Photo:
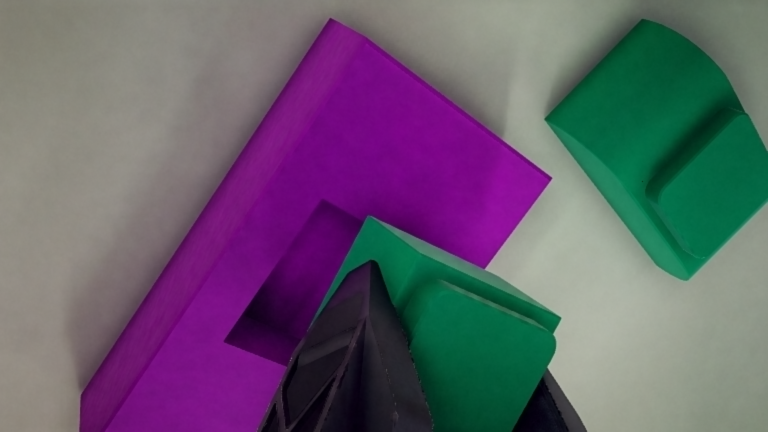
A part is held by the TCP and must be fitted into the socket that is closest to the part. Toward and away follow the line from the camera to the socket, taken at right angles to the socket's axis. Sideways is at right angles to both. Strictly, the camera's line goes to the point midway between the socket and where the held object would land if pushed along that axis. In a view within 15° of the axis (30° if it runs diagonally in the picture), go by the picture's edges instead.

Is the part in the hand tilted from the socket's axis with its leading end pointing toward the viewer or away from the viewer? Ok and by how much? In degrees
4.3° away
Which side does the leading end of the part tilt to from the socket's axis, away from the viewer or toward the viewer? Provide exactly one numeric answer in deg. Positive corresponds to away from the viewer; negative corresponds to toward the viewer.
4.3
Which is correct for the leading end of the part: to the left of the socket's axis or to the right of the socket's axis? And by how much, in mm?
7 mm right
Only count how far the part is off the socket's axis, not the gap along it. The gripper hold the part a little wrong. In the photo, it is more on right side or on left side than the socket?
Right side
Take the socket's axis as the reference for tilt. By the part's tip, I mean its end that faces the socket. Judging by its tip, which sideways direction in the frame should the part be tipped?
Right
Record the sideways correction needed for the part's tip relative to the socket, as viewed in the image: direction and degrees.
Right, 6.1°
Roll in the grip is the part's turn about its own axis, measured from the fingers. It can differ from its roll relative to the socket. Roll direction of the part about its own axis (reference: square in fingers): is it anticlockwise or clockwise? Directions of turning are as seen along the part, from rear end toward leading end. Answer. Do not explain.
anticlockwise
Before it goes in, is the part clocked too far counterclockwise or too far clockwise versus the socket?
counterclockwise
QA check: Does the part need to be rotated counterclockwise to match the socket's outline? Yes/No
No
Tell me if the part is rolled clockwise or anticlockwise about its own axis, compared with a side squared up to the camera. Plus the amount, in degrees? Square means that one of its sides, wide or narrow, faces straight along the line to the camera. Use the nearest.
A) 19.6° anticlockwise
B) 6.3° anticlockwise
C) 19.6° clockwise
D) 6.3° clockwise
A
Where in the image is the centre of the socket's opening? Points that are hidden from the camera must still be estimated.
(341,304)
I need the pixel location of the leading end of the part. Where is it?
(396,323)
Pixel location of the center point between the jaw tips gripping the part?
(429,313)
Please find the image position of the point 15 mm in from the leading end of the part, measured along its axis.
(437,364)
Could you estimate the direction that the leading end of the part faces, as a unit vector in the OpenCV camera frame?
[-0.41, -0.29, 0.86]
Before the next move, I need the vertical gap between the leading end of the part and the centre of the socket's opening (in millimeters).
11
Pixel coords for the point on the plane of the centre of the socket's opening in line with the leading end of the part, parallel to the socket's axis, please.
(375,293)
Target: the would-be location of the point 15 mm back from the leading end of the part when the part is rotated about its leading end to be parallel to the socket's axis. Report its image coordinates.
(431,374)
